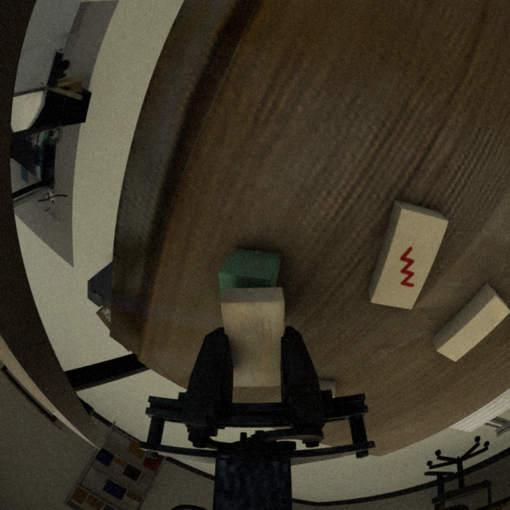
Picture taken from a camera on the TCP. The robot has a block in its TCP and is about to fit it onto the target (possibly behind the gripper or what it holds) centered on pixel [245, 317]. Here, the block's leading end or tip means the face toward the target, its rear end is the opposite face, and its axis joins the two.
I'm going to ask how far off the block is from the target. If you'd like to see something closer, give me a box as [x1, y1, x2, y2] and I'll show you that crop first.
[170, 240, 340, 410]
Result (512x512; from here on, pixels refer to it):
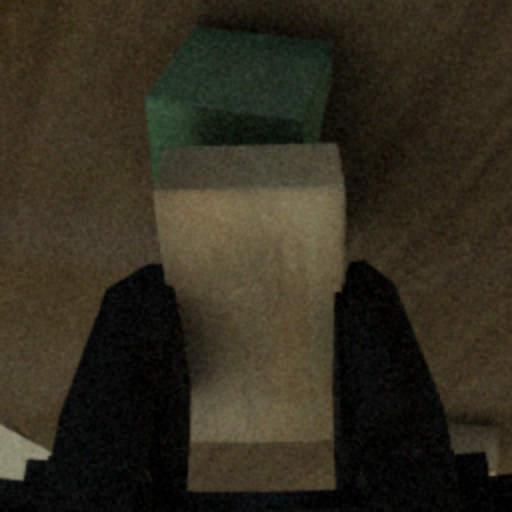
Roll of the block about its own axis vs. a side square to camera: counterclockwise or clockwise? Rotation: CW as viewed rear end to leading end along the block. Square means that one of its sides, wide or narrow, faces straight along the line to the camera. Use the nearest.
Counterclockwise
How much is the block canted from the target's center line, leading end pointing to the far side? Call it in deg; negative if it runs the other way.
12
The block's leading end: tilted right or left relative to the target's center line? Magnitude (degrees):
Left, 11°
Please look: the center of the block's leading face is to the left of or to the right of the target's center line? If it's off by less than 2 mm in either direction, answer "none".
Right
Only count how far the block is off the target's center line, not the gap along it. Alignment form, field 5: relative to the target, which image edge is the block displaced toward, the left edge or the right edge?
Right edge
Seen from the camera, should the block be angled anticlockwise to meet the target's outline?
No
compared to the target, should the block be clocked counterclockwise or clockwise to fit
clockwise
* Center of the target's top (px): [226, 234]
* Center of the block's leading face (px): [260, 283]
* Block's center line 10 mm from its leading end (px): [259, 317]
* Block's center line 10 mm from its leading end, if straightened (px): [246, 321]
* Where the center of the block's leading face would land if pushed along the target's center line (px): [274, 244]
